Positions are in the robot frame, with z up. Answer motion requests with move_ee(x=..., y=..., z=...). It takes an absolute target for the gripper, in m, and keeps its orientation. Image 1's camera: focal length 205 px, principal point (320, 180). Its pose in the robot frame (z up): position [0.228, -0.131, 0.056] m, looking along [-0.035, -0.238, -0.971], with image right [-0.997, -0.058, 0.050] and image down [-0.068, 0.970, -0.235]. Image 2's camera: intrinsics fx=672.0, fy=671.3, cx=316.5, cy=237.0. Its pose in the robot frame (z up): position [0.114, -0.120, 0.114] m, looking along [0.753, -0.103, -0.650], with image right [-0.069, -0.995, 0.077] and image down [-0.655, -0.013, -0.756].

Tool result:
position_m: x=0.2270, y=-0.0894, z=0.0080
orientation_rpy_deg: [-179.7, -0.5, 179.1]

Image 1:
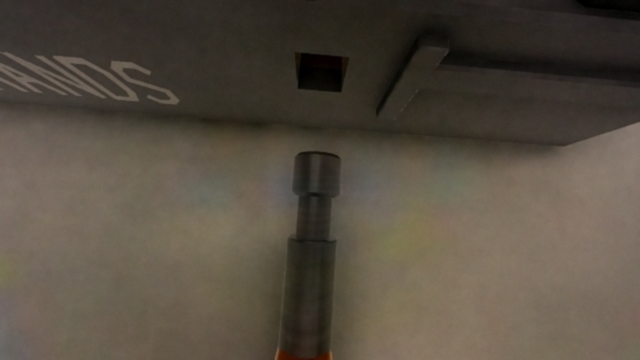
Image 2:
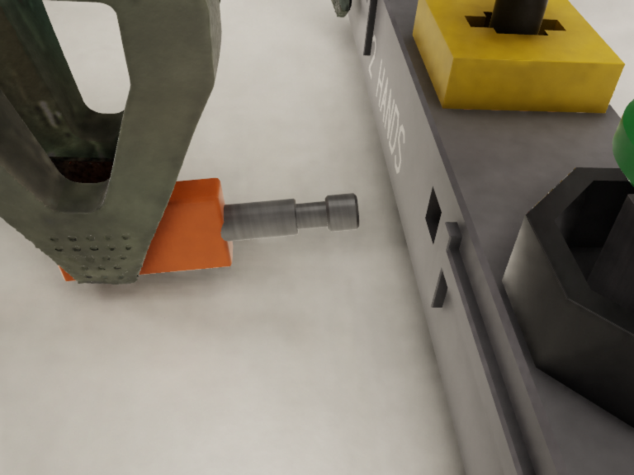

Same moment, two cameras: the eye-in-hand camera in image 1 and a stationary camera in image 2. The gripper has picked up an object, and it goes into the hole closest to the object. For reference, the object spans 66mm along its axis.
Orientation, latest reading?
[-179.7, -0.5, 179.1]
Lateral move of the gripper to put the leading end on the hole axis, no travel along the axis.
move_ee(x=0.2276, y=-0.0894, z=0.0065)
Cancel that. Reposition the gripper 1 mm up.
move_ee(x=0.2270, y=-0.0894, z=0.0090)
